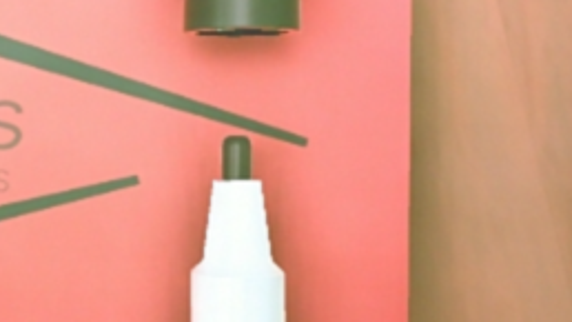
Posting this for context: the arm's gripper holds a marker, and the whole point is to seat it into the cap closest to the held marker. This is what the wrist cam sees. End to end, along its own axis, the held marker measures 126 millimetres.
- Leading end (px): (236, 135)
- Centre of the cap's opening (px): (241, 32)
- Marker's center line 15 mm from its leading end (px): (237, 249)
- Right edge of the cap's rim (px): (289, 32)
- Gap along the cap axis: 13.3 mm
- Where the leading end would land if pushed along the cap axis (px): (237, 34)
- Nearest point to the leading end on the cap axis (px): (240, 135)
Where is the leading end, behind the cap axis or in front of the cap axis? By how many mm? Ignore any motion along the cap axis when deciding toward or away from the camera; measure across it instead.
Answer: Hard to tell from this view: probably between 6.0 mm in front and 9.0 mm behind. I'd look again from closer, or from another side.
